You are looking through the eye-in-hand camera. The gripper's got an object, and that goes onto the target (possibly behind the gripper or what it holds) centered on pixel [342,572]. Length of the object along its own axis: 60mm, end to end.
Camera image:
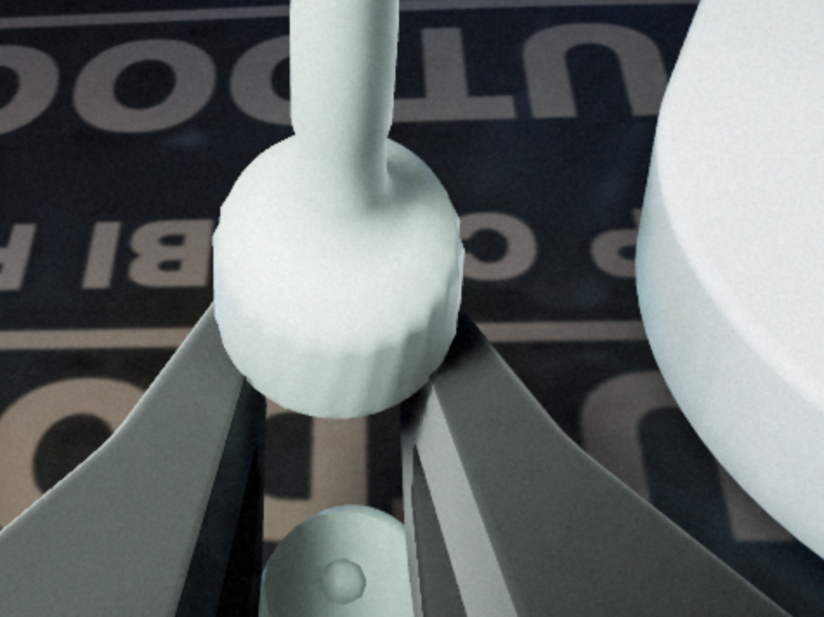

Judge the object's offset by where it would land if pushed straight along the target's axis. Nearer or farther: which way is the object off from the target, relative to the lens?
Farther
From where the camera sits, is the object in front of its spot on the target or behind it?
behind
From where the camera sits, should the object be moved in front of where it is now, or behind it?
in front
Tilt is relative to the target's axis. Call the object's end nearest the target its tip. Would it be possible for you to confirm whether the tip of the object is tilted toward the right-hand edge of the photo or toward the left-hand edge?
It is tilted toward the left-hand edge.
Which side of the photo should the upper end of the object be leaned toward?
The left.
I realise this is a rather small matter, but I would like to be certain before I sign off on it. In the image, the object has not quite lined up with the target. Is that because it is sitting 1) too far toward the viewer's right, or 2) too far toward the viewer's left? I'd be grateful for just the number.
1
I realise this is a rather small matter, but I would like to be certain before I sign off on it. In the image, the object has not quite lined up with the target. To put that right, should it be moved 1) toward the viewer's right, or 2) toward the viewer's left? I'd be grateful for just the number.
2
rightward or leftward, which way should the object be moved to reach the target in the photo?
leftward
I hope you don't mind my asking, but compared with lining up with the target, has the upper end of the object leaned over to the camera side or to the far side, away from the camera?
Camera side
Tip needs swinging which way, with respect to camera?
Toward the camera.
